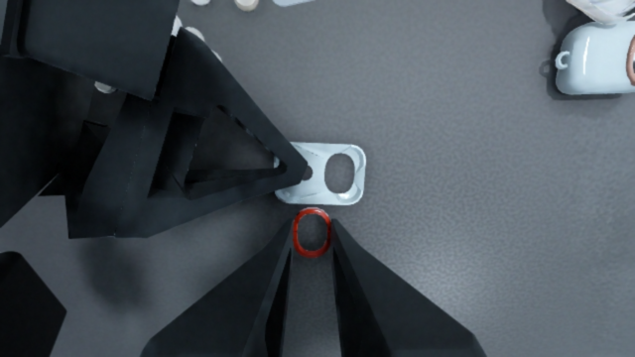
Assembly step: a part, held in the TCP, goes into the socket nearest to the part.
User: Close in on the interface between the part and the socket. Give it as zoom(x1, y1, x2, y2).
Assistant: zoom(180, 97, 440, 357)
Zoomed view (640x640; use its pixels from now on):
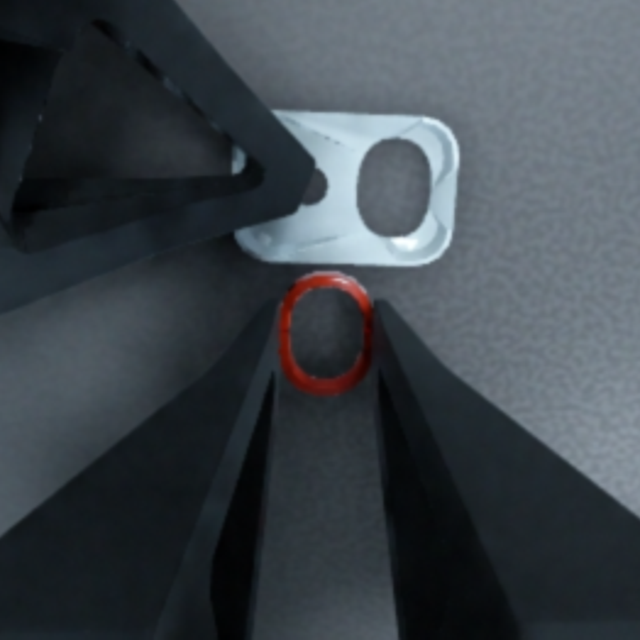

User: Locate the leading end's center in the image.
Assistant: (325,330)

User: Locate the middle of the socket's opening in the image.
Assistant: (345,190)

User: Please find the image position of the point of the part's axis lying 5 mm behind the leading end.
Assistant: (326,339)

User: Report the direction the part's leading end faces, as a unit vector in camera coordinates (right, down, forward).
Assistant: [-0.04, -0.15, 0.99]

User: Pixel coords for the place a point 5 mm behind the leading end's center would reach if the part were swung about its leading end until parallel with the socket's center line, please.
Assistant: (326,339)

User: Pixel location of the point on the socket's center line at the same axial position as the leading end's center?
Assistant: (347,196)

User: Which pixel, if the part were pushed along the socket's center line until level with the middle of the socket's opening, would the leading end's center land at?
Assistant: (325,315)

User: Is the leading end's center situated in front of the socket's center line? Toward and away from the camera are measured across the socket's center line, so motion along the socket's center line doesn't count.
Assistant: no
